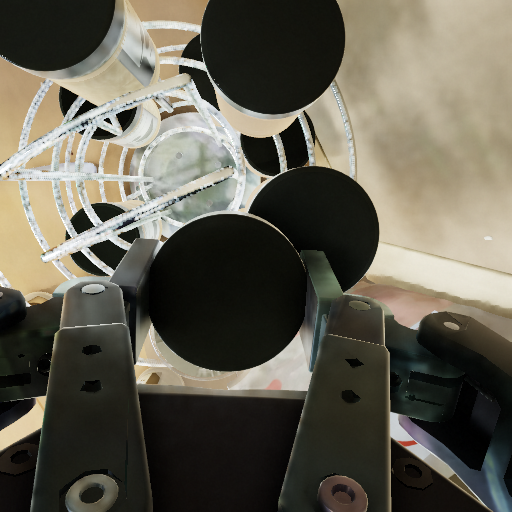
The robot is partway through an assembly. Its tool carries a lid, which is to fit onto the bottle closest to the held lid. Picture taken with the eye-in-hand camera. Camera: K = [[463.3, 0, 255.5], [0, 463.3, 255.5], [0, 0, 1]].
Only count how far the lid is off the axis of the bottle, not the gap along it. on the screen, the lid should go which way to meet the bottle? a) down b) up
a
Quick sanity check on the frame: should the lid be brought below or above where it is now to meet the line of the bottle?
Below
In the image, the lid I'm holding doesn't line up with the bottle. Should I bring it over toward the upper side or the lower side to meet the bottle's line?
lower
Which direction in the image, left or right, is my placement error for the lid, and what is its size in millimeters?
Right, 9.4 mm
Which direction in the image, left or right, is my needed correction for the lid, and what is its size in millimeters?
Left, 9.4 mm
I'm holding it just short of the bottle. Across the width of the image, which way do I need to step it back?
To the left.
